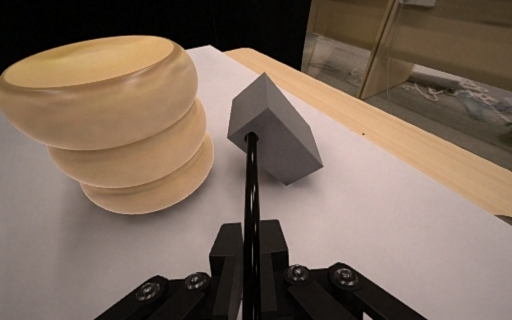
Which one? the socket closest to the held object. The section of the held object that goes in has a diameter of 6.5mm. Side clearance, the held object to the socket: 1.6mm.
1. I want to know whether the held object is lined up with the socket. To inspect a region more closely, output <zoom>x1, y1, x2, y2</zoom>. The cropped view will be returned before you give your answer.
<zoom>200, 80, 300, 180</zoom>
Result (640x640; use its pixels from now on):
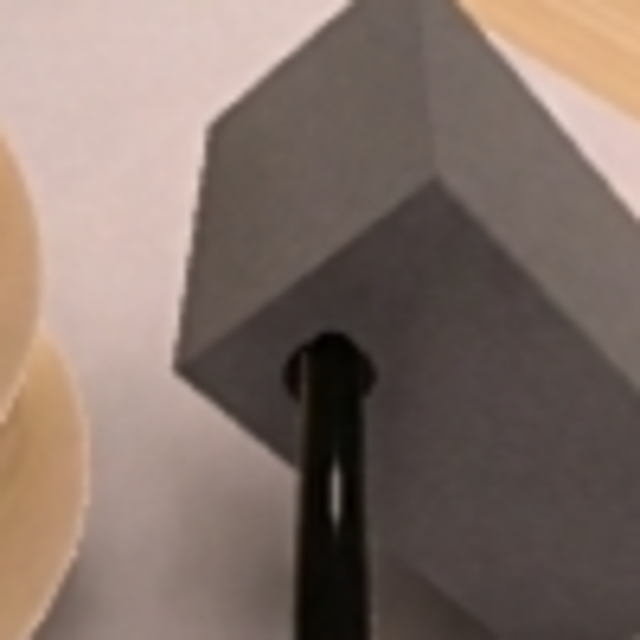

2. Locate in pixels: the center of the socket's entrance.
(329, 376)

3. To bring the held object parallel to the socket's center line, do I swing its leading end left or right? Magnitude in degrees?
Right, 1°

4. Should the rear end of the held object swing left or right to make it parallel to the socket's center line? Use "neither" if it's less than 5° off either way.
neither

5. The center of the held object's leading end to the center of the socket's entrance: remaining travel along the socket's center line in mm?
3.8 mm

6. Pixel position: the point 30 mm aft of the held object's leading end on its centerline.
(333, 561)

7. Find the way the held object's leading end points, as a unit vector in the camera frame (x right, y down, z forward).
[-0.02, -0.69, 0.72]

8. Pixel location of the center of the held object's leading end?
(331, 342)

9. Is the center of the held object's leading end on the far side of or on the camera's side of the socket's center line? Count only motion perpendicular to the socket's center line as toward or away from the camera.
Camera's side

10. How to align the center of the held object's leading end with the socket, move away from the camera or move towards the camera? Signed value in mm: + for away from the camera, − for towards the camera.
+7.2

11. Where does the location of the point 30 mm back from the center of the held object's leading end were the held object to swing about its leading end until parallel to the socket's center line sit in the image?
(329, 563)

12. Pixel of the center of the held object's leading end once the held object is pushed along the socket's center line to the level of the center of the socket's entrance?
(331, 319)

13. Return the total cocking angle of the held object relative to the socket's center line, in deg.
1°
